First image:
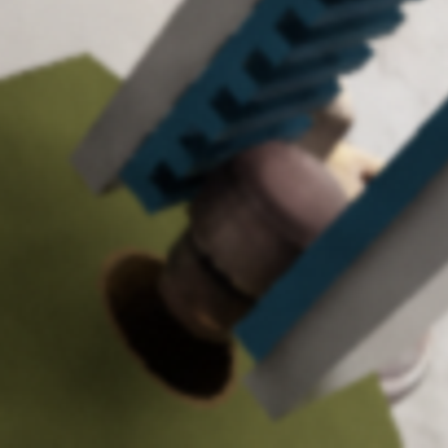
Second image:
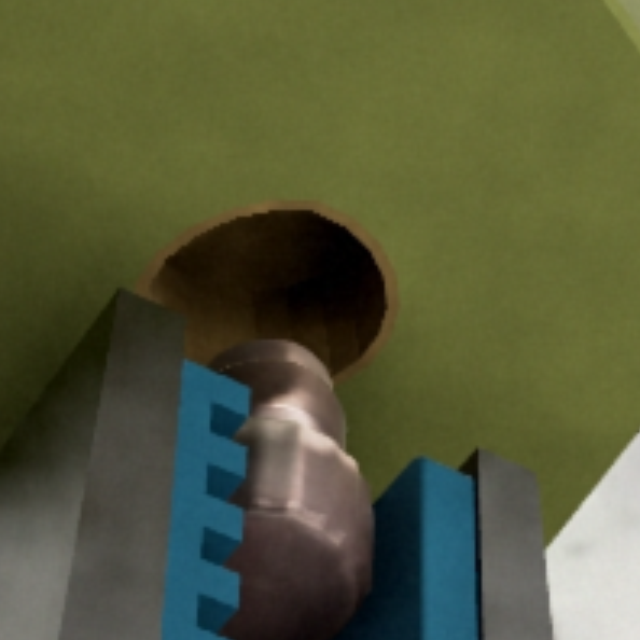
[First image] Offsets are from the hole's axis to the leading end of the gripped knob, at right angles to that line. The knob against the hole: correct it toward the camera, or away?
away

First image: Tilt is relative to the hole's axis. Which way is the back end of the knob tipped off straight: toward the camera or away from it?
The back end is tipped toward the camera.

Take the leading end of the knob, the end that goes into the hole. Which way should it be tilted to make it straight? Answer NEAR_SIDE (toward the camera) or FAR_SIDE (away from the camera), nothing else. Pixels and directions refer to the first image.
NEAR_SIDE

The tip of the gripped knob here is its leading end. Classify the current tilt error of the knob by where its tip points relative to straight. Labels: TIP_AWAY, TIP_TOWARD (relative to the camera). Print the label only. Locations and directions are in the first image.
TIP_AWAY

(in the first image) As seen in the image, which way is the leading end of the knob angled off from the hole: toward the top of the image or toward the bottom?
bottom

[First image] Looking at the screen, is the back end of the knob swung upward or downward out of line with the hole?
upward

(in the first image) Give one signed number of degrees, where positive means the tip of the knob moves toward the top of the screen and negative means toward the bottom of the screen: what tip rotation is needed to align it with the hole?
6.3
